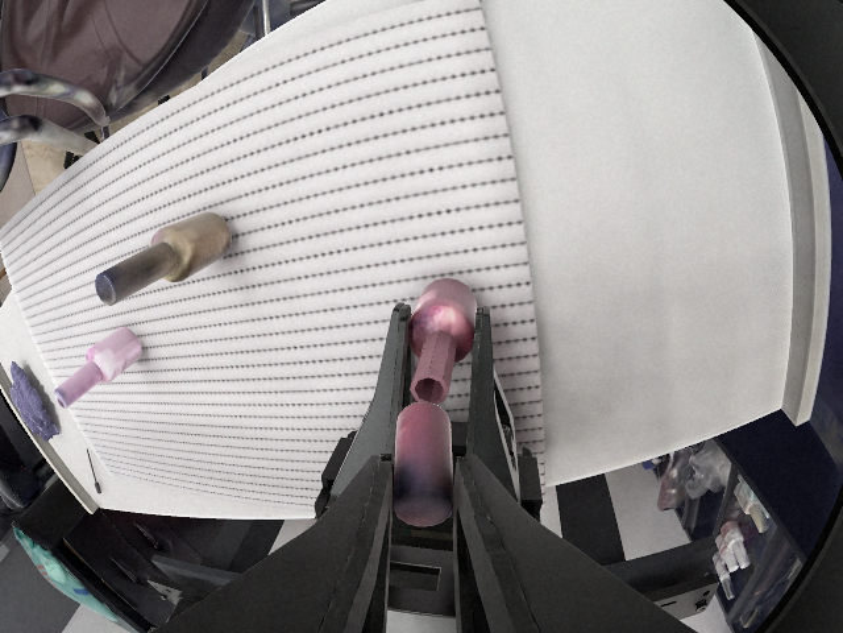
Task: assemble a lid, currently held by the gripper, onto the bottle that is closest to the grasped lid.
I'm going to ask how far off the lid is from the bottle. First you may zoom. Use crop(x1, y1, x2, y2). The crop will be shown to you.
crop(350, 340, 550, 540)
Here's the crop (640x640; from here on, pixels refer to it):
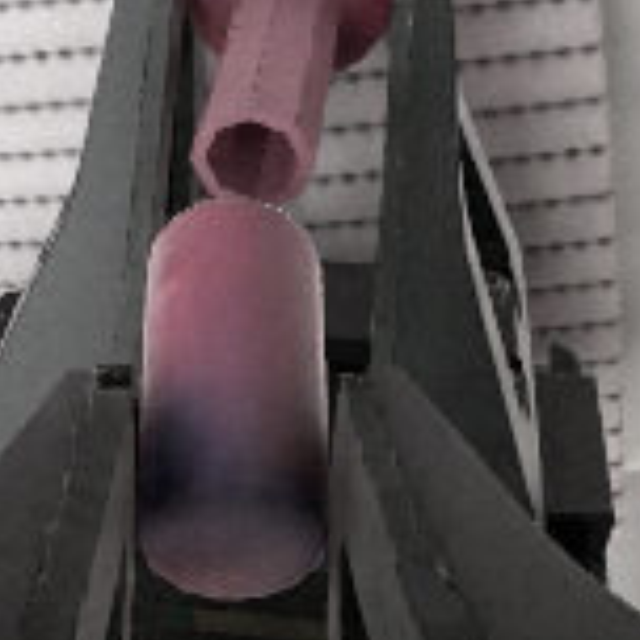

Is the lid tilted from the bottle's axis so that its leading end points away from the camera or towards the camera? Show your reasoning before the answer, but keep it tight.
If it were straight, the lid would be seen about 41° from end-on
It's seen about 39° from end-on
Its tail end leans 41 - 39 = 2° towards the camera, so its leading end points away from the camera
Final answer: Away

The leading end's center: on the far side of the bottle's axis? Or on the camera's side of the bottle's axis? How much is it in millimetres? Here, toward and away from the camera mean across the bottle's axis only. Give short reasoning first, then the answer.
Leading end at (233,265), bottle at (252,161)
Gap along the axis ≈ 10.2 mm
Pushed straight on, it lands at (248,199)
Its miss has a component of 38.8 px away from the camera
Scale that way ≈ 8.1 px/mm
Offset = 38.8 / 8.1 = 4.8 mm
Final answer: Far side, 4.8 mm

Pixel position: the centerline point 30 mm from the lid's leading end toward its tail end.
(233,510)

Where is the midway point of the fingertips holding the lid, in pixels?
(232,430)

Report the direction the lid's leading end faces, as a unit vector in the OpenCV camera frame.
[0.01, -0.39, 0.92]

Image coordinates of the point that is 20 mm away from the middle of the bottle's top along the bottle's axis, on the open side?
(222,296)

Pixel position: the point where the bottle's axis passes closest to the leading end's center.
(238,225)

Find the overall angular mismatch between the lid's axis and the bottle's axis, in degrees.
8°
